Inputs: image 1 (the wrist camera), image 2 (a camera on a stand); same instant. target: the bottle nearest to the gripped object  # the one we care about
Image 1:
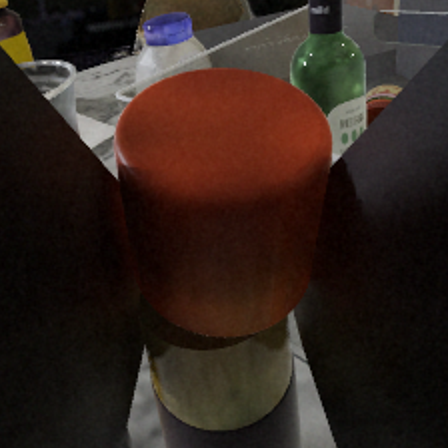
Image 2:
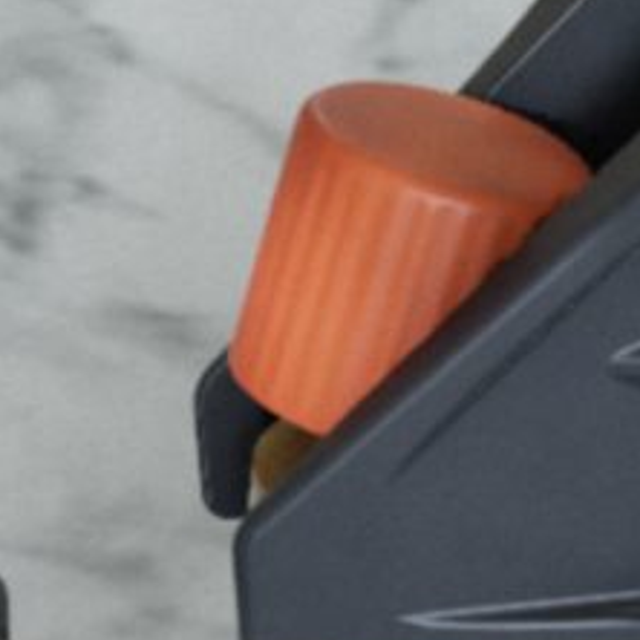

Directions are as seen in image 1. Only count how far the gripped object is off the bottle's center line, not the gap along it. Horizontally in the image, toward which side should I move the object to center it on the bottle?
The left.
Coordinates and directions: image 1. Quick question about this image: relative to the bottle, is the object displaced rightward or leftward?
It's displaced rightward.
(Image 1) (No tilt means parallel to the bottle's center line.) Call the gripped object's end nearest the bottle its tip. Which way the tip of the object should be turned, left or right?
It should be turned to the right.
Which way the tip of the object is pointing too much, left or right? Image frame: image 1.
It points too much to the left.
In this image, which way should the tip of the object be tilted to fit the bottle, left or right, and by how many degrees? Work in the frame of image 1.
Right, 5 degrees
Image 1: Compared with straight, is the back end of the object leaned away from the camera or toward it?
Toward the camera
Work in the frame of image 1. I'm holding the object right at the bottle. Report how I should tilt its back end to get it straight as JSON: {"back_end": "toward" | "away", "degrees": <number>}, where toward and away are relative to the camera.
{"back_end": "away", "degrees": 13}
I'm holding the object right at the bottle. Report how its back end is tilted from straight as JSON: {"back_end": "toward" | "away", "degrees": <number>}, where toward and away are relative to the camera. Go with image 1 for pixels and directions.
{"back_end": "toward", "degrees": 13}
